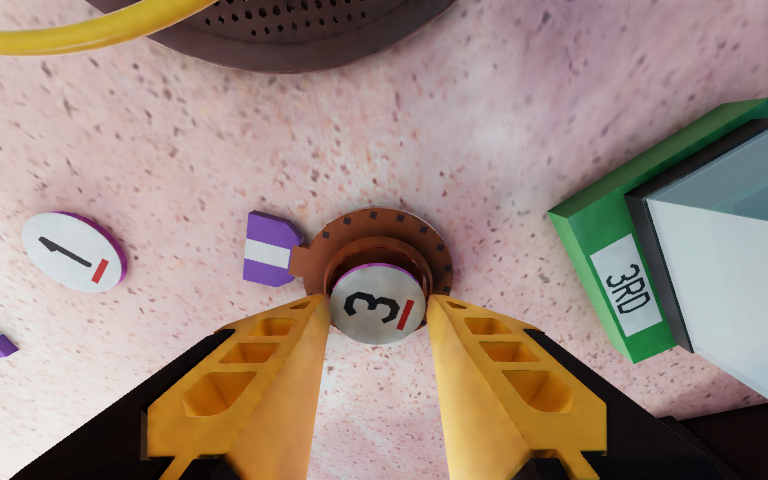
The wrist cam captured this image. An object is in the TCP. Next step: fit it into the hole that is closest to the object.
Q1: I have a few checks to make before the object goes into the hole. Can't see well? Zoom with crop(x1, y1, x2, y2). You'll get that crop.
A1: crop(290, 200, 450, 360)
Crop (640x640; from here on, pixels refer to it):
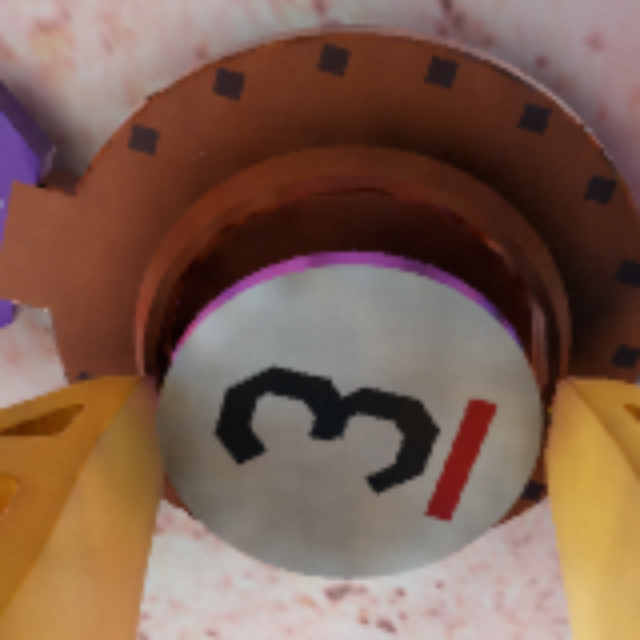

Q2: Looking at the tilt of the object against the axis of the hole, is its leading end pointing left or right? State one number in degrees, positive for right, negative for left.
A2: -1

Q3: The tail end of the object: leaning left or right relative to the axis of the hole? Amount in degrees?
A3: 1 degree right

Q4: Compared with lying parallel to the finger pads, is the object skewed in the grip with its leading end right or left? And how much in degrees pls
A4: Unclear from this view: somewhere between 15 degrees left and 13 degrees right. I'd look again from closer, or from another side.

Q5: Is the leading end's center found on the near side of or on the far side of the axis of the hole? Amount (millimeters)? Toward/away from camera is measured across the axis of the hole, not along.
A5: 2.8 mm to the far side

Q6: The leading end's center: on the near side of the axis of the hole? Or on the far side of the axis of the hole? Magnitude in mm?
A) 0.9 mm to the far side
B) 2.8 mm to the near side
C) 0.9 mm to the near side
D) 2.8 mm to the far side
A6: D
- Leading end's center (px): (350,415)
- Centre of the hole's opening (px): (352,366)
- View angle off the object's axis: 38 degrees
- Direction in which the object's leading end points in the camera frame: [-0.02, -0.37, 0.93]
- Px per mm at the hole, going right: 9.0
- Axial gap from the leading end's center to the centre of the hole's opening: 4.9 mm
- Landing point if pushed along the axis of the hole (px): (351,387)
